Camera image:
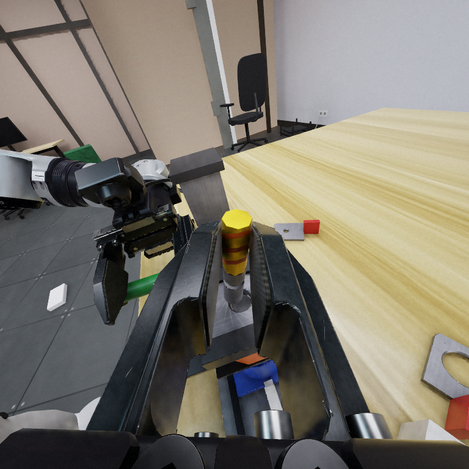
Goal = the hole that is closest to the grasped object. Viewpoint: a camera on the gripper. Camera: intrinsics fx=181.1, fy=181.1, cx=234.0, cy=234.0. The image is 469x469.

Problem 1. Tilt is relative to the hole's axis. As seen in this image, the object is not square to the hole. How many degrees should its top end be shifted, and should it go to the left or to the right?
11.3 degrees, to the left

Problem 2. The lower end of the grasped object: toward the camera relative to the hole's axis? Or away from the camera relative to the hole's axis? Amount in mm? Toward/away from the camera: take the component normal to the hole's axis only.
0.8 mm toward

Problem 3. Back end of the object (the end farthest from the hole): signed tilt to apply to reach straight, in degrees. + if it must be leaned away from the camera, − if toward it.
7.8°

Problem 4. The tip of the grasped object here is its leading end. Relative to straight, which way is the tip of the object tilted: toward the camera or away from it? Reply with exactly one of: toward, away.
away
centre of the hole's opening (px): [239, 300]
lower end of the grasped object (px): [232, 296]
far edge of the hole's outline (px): [236, 290]
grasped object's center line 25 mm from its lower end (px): [234, 275]
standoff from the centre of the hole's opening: 8.2 mm
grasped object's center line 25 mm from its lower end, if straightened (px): [223, 273]
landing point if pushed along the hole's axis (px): [235, 303]
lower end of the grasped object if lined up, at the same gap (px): [237, 293]
